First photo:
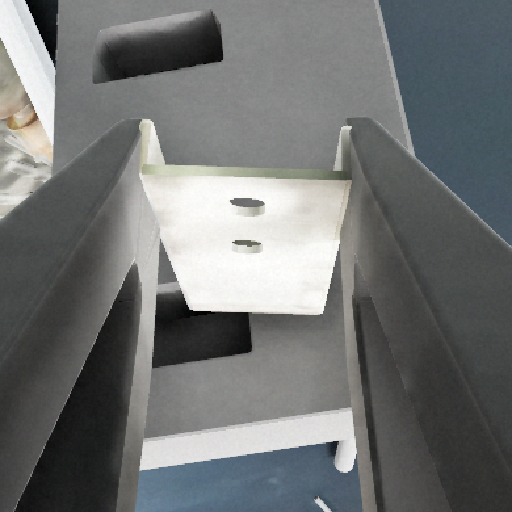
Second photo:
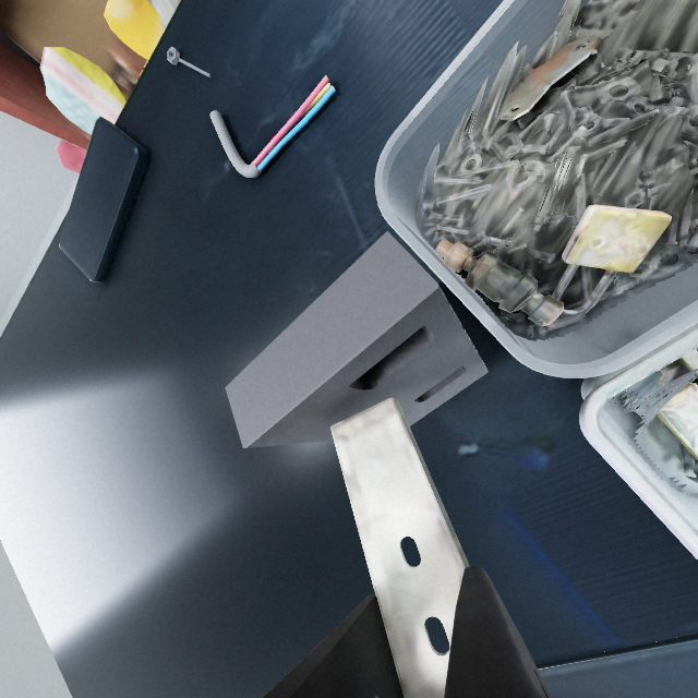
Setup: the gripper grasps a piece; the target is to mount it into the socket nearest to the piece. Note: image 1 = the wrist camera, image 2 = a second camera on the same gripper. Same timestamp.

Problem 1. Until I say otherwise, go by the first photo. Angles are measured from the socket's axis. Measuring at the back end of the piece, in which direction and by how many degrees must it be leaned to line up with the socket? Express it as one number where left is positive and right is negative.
+9°
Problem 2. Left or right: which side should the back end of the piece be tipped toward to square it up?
Left
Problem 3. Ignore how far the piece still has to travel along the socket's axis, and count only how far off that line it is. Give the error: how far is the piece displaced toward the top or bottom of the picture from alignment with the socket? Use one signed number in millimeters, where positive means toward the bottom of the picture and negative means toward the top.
-2.7 mm
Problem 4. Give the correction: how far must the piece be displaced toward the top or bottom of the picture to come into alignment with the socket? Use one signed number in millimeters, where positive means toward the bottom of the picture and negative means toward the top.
+2.7 mm
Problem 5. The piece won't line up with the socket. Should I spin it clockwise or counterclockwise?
Spin it 9° counterclockwise.
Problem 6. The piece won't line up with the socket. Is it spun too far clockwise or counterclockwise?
It's spun 9° too far clockwise.
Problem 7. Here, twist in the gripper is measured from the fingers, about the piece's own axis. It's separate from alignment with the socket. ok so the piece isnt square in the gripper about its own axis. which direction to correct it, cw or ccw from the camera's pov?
ccw
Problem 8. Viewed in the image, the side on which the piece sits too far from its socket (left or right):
Right
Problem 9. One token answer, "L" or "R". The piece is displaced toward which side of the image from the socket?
R
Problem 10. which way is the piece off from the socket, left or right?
right
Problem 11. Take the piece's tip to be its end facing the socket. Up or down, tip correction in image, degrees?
Down 6°
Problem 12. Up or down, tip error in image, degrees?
Up 6°
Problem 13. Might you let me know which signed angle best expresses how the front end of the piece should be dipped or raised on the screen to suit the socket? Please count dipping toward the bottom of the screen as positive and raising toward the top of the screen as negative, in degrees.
+6°
